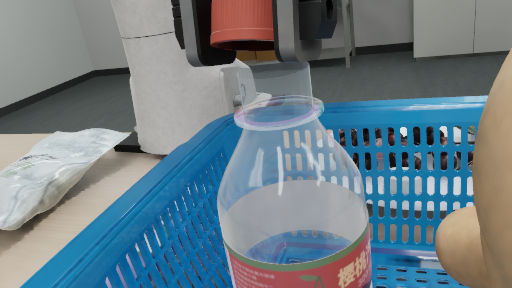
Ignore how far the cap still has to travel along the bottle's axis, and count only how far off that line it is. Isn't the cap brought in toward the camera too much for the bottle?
No
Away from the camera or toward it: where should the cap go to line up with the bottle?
Toward it
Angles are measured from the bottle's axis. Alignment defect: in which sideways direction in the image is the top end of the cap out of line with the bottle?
Right
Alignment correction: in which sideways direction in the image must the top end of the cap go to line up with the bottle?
Left
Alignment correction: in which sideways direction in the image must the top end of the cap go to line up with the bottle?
Left
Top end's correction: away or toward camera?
toward
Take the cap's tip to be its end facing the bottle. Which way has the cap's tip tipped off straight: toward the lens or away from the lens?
Toward the lens, by 18°.
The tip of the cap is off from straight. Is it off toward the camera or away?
toward
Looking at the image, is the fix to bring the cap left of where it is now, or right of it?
The fix is to bring it right.
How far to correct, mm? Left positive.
-5.3 mm
